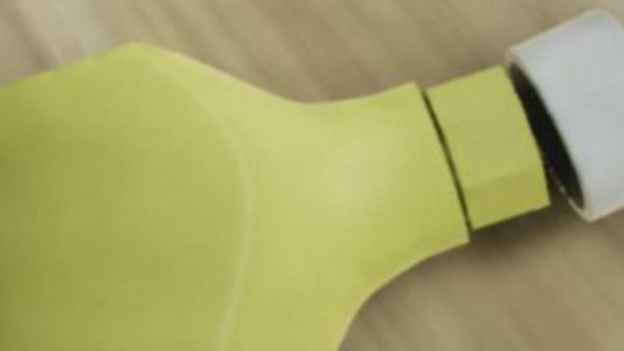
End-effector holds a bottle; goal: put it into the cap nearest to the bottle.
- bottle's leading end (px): (521, 134)
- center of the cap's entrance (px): (546, 135)
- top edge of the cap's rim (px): (509, 61)
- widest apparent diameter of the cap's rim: 165 px
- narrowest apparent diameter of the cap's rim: 24 px
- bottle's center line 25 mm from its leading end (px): (354, 191)
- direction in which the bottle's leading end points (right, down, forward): [0.95, -0.32, -0.02]
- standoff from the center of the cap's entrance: 3 mm
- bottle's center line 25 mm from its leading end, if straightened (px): (362, 208)
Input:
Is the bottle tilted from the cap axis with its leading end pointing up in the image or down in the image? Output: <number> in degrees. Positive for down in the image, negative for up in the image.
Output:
6
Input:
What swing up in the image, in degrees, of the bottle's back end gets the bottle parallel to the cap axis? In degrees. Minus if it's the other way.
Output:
-6
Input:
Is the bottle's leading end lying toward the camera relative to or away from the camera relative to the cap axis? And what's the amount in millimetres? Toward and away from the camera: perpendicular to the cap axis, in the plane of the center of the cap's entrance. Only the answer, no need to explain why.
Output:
2 mm toward
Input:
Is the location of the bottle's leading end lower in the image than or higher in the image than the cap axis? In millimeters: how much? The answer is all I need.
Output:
2 mm higher
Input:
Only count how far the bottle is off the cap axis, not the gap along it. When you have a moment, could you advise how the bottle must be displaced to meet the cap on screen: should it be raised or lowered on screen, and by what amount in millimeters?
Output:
Lowered, 2 mm
